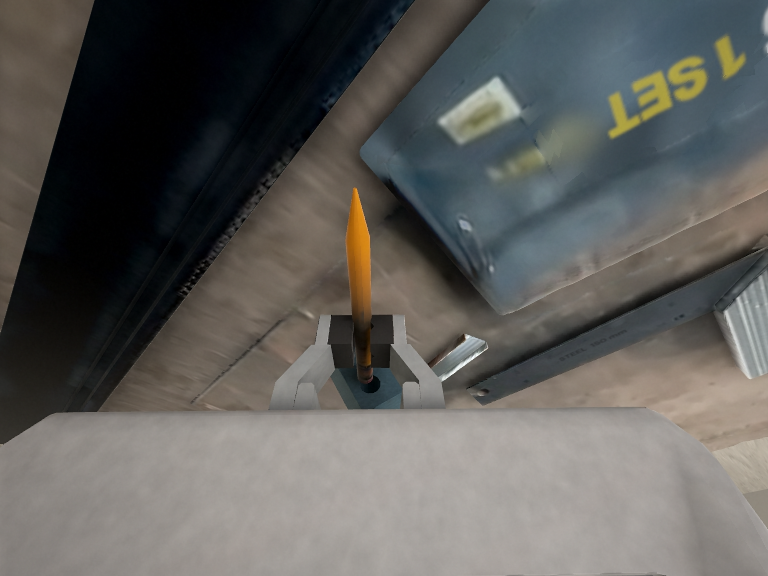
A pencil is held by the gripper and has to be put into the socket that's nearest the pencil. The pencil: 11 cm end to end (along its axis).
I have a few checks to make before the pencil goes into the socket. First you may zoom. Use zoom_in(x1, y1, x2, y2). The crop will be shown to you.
zoom_in(320, 320, 420, 420)
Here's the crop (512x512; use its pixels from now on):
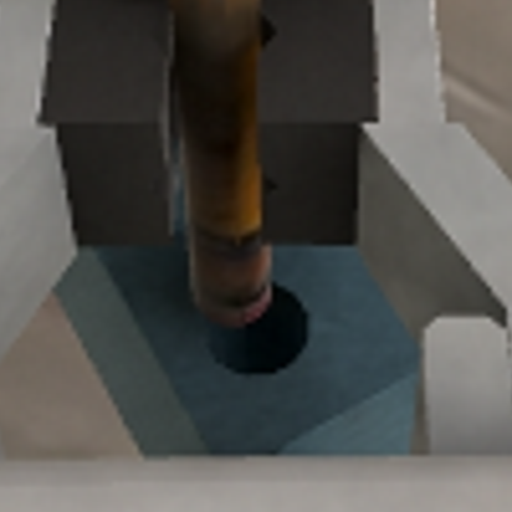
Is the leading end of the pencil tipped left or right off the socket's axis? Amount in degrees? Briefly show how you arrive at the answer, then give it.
Leading end at (233, 299)
30 mm back along its center line: (223, 134)
If it were straight, that would be at (221, 118)
The difference has a component of 1.3 px right
At about 10.77 px/mm, that's 1.3 / 10.77 = 0.1 mm
Its rear end leans asin(0.1 / 30) = 0° that way
Final answer: 0°
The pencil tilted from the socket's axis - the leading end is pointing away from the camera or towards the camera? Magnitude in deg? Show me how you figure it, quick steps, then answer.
Leading end at (233, 299)
30 mm back along its center line: (223, 134)
If it were straight, that would be at (221, 118)
The difference has a component of 15.7 px towards the camera
At about 8.5 px/mm, that's 15.7 / 8.5 = 1.8 mm
Its rear end leans asin(1.8 / 30) = 3° that way, so its leading end points away from the camera
Final answer: 3° away
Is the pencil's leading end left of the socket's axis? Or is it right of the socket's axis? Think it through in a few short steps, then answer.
Leading end at (233, 299), socket at (256, 327)
Gap along the axis ≈ 0.5 mm
Pushed straight in, it lands at (233, 302)
Its miss has a component of 22.1 px left
Scale that way ≈ 9.52 px/mm
Offset = 22.1 / 9.52 = 2.3 mm
Final answer: Left
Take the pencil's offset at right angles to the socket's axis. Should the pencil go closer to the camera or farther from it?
Closer
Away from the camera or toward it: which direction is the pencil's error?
Away from the camera.
